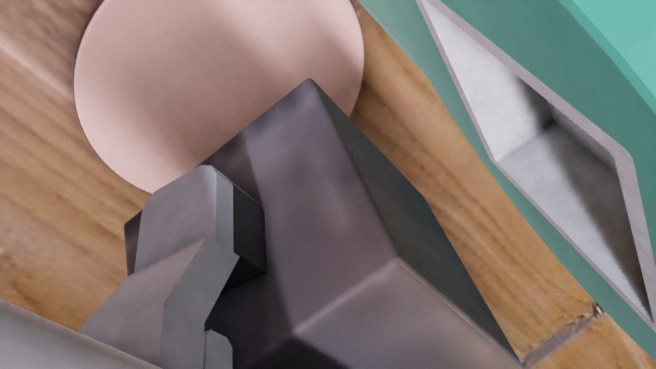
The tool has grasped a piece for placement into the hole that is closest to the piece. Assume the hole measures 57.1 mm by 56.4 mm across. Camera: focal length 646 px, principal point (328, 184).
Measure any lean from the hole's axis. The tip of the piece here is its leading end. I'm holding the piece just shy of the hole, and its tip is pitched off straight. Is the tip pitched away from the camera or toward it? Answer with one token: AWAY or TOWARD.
TOWARD

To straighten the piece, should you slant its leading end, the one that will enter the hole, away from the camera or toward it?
away

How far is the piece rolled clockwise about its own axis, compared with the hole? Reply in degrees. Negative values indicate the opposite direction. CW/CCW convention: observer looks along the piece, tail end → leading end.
-1

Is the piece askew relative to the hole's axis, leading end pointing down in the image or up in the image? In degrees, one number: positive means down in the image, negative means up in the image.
0

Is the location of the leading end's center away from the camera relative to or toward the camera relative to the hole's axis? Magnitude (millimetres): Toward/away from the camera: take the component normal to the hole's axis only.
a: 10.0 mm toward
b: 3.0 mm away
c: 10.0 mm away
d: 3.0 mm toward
b

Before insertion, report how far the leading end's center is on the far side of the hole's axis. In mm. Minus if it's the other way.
+3.0

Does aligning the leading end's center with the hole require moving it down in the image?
yes

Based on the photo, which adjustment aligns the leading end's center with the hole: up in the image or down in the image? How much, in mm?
down, 3.5 mm
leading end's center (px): (416, 219)
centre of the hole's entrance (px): (535, 158)
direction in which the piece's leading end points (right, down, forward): [0.78, -0.58, -0.22]
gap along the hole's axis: 26.2 mm
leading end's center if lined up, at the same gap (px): (426, 233)
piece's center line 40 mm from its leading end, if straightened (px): (259, 328)
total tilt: 9°
